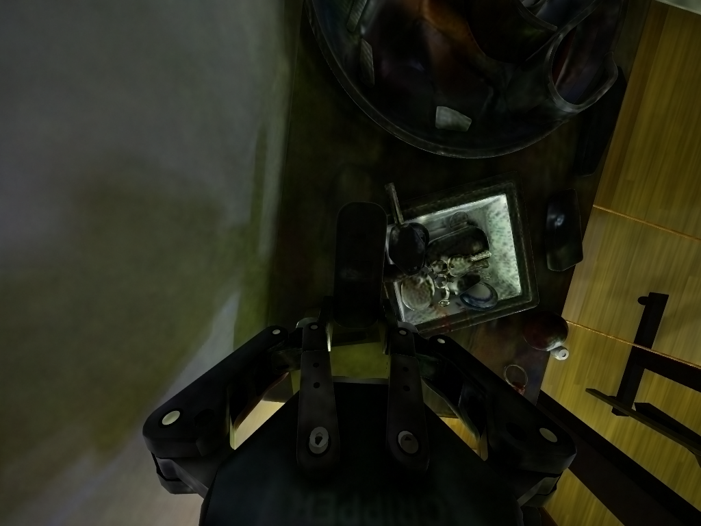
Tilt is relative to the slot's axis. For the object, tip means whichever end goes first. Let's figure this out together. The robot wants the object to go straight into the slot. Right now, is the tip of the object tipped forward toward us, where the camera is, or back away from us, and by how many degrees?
Back away from us, 2 degrees.
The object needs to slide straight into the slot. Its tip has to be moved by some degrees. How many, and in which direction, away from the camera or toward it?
2 degrees, toward the camera.
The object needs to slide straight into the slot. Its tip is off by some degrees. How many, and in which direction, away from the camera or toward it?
2 degrees, away from the camera.
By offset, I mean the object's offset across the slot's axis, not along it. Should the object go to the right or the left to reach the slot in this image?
The left
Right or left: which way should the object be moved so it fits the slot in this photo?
left
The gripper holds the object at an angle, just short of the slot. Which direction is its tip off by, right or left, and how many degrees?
Left, 8 degrees
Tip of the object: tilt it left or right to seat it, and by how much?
Right by 8°
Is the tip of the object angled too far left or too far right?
Too far left
